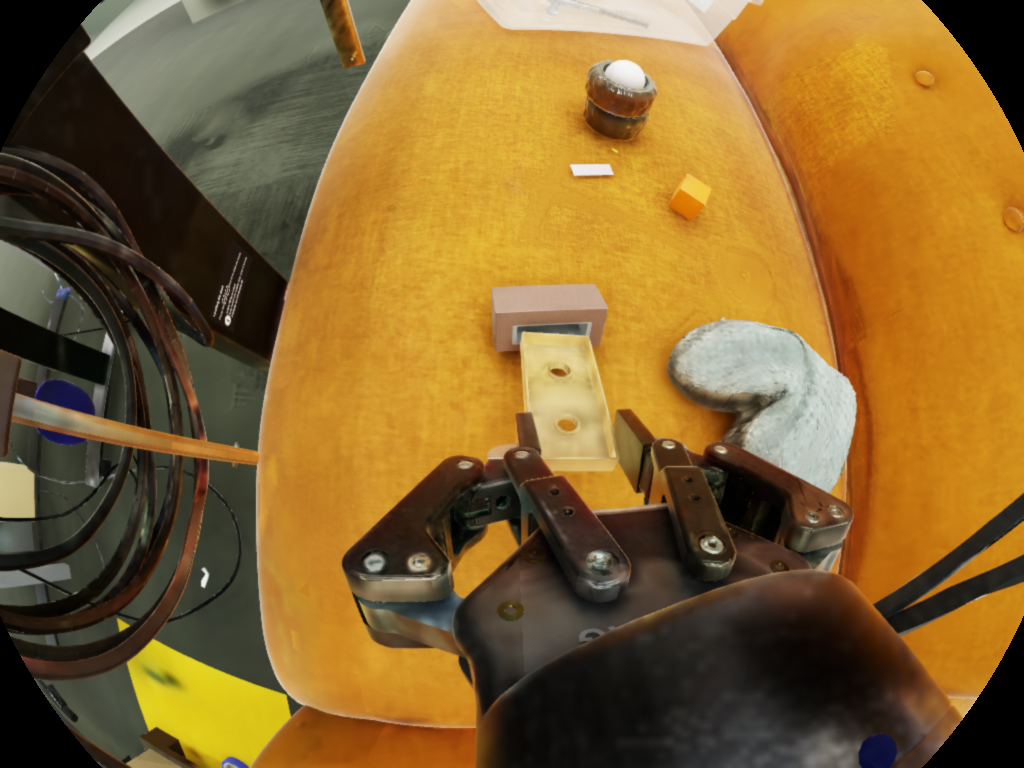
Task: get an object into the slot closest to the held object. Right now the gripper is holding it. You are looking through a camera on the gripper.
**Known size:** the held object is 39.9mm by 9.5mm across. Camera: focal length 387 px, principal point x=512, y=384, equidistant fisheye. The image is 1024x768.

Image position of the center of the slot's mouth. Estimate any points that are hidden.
x=552, y=333
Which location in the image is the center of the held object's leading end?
x=554, y=339
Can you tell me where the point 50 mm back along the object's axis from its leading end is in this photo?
x=564, y=402
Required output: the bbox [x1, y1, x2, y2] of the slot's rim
[516, 323, 587, 343]
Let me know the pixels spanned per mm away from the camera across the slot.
1.3
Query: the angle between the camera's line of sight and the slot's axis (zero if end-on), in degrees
40°
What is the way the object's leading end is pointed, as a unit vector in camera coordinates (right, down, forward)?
[-0.02, -0.70, 0.71]
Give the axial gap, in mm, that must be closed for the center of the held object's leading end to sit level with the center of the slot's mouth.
8 mm
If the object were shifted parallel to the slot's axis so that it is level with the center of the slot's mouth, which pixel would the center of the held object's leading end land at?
x=551, y=331
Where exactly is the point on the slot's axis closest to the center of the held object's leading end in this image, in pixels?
x=555, y=341
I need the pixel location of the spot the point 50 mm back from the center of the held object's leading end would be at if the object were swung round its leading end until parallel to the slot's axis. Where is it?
x=575, y=403
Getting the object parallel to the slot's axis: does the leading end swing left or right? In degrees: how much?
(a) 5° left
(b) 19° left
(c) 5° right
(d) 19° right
a
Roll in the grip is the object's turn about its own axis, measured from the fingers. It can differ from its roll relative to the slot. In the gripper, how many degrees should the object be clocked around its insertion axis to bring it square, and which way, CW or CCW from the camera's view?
4° CCW
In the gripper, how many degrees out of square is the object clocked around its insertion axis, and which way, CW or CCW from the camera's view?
4° CW
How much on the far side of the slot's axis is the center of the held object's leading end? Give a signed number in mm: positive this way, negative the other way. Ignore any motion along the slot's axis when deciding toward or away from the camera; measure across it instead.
-2
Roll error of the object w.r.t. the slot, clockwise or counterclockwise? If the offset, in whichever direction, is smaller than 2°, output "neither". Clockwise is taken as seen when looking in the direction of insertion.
clockwise
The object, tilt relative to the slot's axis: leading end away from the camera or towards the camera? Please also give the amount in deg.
away, 3°
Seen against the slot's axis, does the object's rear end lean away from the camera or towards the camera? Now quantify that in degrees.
towards, 3°
